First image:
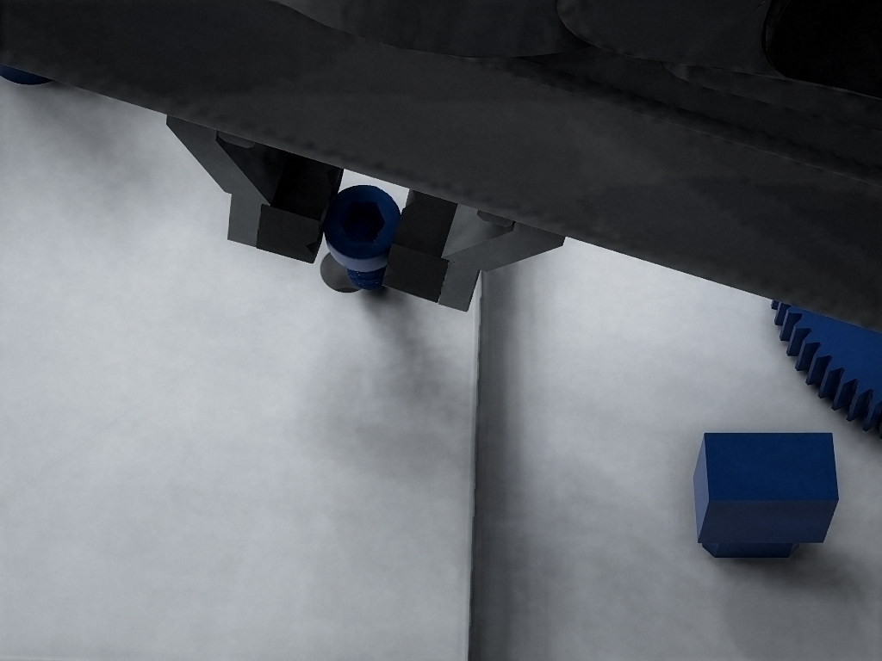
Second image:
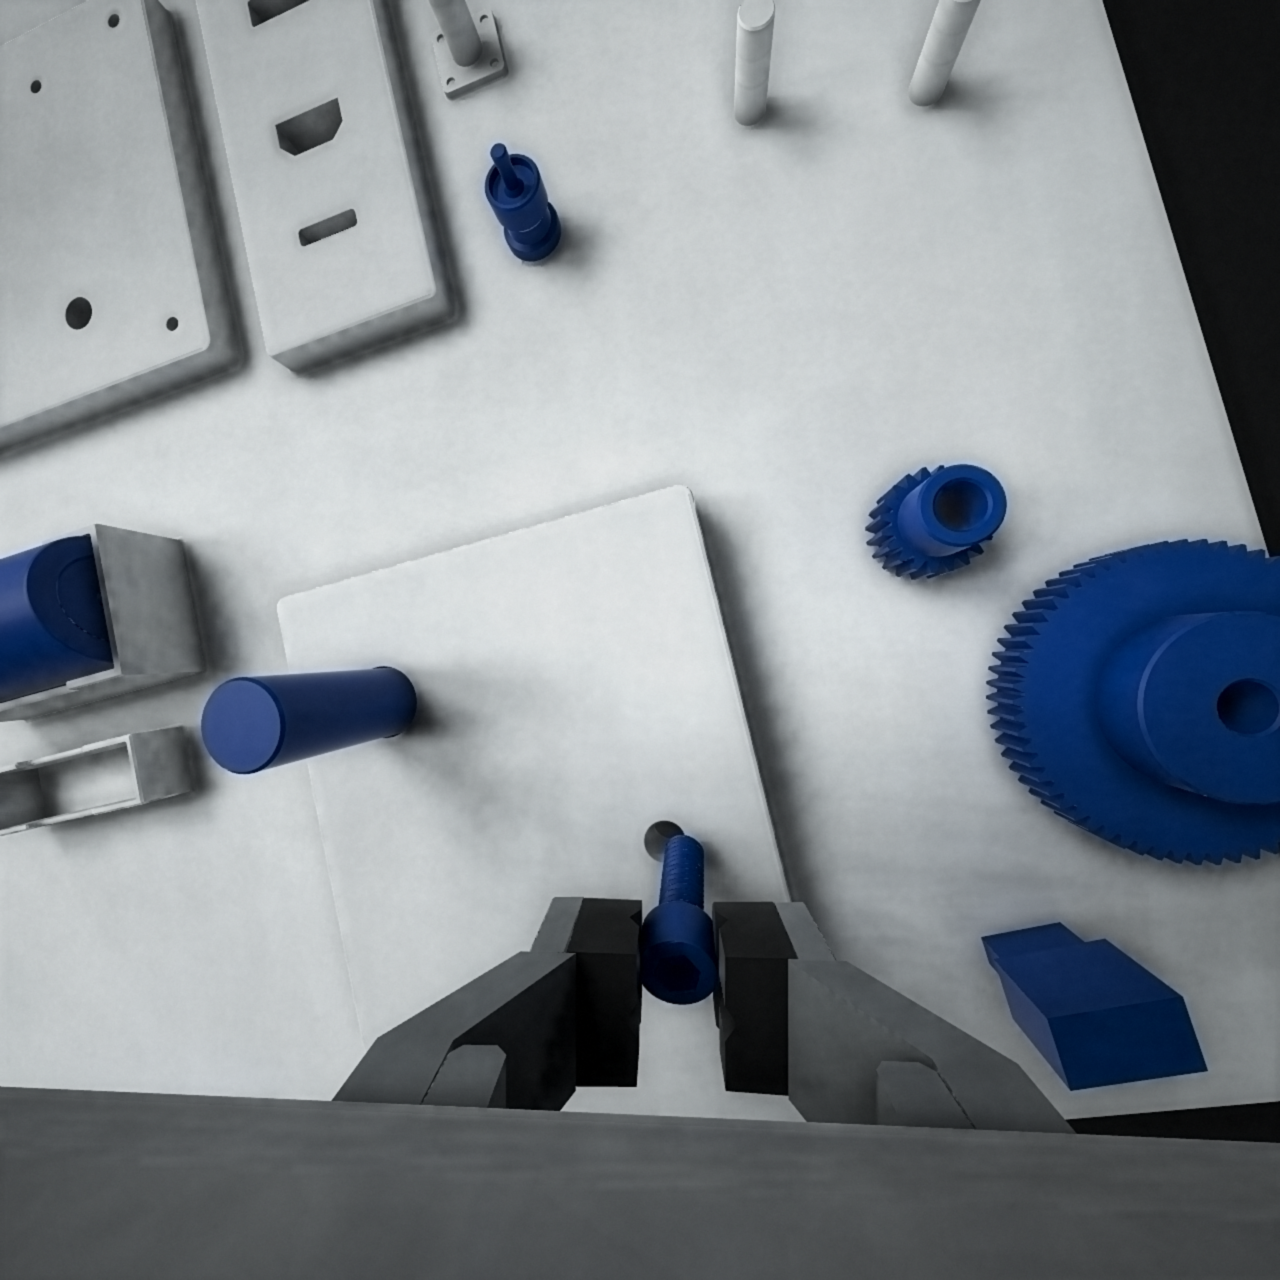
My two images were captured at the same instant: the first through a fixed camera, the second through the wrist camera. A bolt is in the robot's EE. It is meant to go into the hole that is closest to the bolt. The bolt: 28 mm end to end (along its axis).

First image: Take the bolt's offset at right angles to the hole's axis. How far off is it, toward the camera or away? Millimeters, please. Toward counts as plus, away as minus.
+1.4 mm

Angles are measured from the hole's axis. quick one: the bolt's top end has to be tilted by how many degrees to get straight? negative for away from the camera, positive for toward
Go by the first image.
-15.7°

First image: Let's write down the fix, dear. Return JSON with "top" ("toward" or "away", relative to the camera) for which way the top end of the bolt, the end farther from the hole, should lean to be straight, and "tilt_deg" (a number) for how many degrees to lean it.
{"top": "away", "tilt_deg": 15.7}

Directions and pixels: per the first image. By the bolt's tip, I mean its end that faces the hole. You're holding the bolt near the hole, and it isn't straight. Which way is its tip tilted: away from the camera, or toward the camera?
away

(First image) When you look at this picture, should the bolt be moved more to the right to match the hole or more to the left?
left

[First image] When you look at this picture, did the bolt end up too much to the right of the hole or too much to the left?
right

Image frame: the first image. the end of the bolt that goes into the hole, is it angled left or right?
right

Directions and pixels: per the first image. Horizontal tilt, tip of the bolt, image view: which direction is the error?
Right

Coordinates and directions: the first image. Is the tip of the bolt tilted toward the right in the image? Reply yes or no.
yes
